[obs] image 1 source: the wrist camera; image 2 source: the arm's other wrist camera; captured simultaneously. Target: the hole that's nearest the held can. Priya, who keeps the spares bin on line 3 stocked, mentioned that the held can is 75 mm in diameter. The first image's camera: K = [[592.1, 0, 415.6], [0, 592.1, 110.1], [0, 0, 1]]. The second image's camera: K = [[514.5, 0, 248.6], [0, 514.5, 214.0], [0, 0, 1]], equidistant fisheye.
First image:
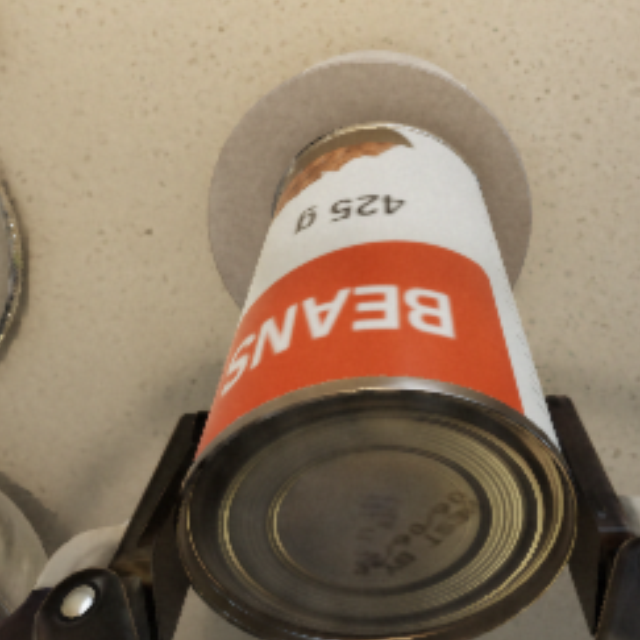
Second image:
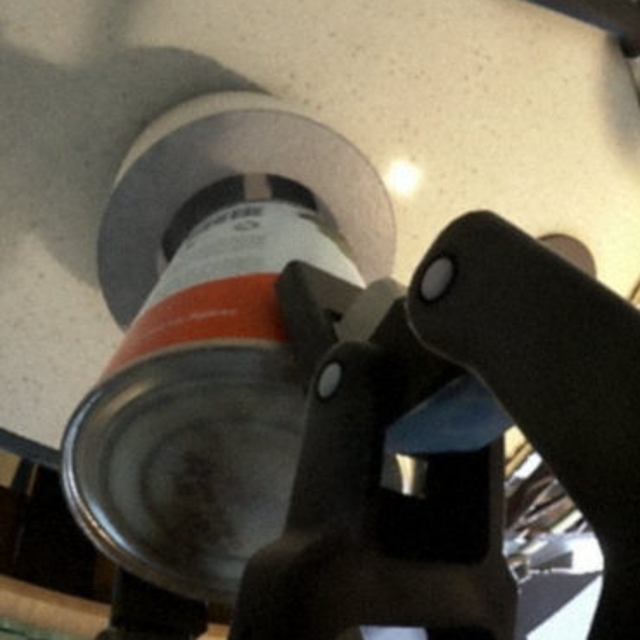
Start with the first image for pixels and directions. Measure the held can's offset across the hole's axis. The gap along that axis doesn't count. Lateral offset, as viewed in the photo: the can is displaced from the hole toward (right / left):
Right
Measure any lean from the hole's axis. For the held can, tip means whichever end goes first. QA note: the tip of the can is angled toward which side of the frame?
Left
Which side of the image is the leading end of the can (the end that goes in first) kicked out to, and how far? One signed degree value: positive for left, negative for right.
2°
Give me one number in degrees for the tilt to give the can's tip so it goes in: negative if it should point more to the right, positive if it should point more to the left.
-2°
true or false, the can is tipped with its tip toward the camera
true
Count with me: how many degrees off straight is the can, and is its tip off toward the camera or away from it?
13 degrees, toward the camera.
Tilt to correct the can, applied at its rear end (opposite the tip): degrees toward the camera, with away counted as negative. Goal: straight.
13°
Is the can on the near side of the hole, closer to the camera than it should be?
Yes
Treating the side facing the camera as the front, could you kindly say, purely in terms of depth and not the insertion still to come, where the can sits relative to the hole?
In front of it
